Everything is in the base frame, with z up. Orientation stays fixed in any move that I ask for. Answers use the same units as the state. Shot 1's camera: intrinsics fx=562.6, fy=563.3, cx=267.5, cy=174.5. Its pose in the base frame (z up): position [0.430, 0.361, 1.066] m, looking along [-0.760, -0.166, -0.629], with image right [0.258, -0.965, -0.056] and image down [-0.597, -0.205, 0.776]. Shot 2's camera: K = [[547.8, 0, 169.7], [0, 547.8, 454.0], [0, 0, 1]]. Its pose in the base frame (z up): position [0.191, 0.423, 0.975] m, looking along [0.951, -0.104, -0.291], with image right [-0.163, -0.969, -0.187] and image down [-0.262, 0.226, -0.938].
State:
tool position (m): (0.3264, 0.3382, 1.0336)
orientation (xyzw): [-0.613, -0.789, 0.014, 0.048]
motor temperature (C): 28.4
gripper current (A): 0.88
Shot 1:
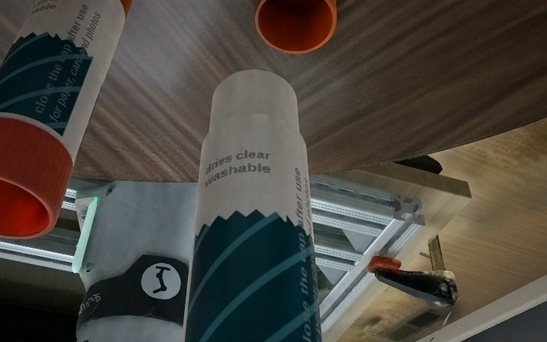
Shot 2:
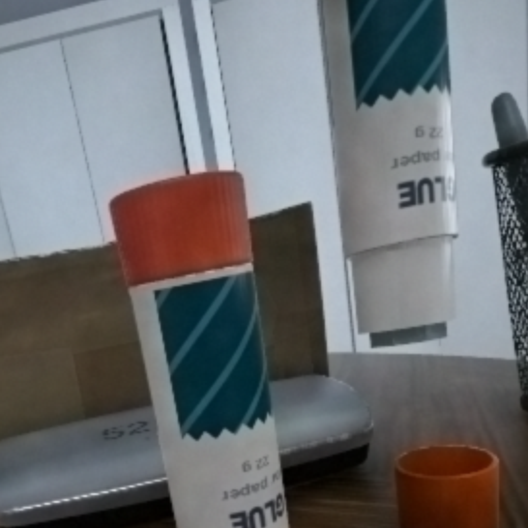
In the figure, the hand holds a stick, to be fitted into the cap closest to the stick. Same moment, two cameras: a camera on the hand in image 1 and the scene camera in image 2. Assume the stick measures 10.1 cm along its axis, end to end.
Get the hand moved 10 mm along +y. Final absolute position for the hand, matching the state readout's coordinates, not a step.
(0.3264, 0.3482, 1.0336)
